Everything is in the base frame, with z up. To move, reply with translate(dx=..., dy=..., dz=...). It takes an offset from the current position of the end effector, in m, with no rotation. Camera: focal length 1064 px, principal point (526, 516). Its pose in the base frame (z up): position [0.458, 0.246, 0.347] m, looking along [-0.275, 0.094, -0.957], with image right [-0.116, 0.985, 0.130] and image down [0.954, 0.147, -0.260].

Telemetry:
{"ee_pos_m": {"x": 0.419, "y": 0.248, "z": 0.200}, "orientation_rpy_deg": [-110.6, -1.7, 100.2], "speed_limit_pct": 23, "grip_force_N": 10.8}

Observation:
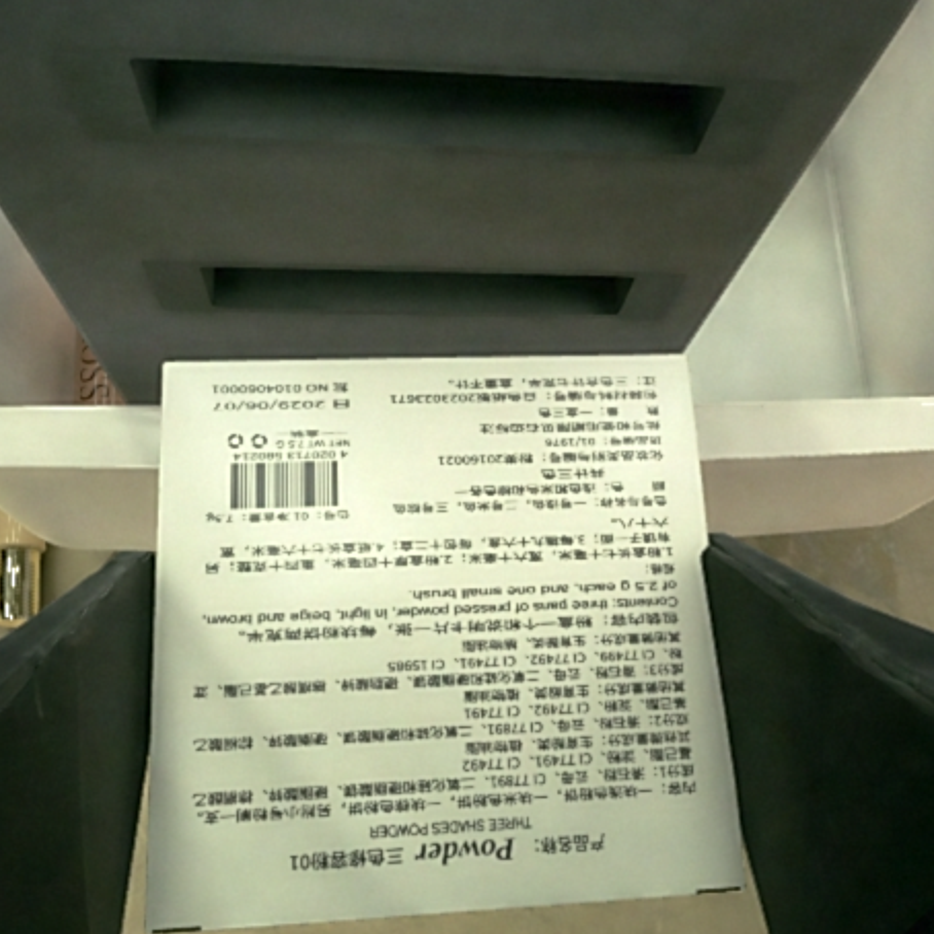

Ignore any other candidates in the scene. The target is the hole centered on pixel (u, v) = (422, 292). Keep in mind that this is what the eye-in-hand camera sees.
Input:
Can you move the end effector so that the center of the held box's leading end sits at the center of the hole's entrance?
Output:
translate(dx=-0.028, dy=-0.005, dz=-0.029)
